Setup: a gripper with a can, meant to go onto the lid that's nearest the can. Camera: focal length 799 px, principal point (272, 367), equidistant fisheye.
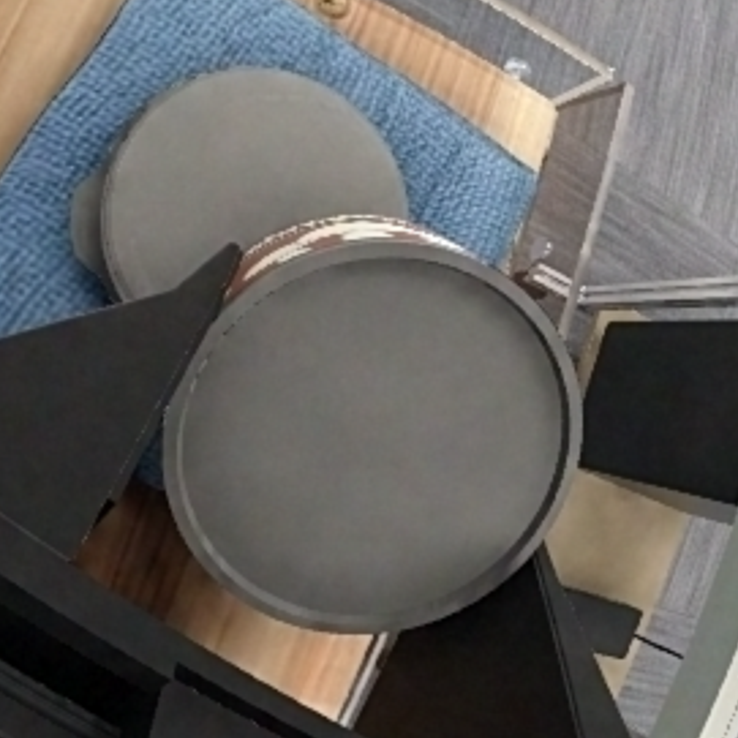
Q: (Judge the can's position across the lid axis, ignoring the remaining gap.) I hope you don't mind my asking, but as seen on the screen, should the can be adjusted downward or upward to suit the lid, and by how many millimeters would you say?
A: Upward, 34.6 mm

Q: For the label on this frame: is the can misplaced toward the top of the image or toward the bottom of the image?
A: Bottom

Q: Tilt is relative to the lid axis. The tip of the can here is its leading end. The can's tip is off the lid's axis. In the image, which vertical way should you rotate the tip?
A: Down

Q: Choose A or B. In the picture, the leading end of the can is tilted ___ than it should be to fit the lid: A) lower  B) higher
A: B

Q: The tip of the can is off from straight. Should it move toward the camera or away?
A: toward

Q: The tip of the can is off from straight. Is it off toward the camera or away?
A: away

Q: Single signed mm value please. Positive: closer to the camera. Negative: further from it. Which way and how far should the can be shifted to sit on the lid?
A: 7.8
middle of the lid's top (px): (266, 217)
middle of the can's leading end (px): (350, 390)
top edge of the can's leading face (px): (332, 214)
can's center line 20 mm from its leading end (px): (369, 432)
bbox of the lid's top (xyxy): [105, 65, 410, 376]
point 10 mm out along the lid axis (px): (280, 209)
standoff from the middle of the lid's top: 12.9 mm
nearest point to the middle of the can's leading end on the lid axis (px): (284, 206)
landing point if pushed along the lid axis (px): (327, 386)
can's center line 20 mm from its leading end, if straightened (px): (395, 398)
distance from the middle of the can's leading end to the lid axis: 35.5 mm
